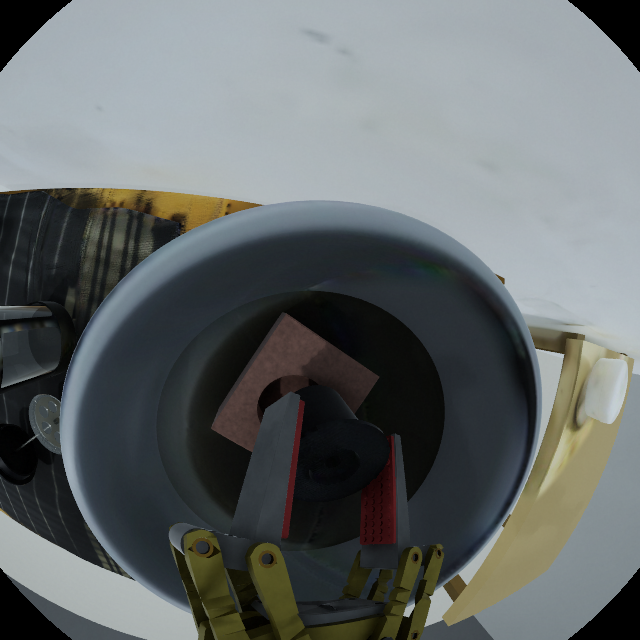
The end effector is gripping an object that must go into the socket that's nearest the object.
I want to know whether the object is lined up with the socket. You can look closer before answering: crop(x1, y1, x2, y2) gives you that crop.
crop(250, 330, 410, 490)
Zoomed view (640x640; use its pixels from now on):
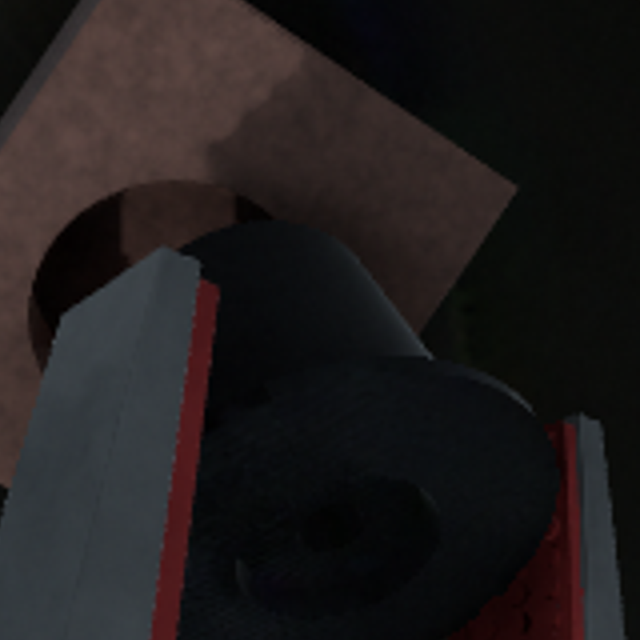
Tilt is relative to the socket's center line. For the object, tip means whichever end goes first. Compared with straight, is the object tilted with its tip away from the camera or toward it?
It's tilted with its tip toward the camera.
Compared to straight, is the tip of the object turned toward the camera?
Yes
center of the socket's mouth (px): (173, 318)
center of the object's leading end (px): (252, 327)
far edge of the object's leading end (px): (286, 412)
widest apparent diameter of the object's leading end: 253 px
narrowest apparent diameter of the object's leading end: 195 px
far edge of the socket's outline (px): (222, 434)
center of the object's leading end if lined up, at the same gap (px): (178, 335)
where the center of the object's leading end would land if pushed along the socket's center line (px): (243, 310)
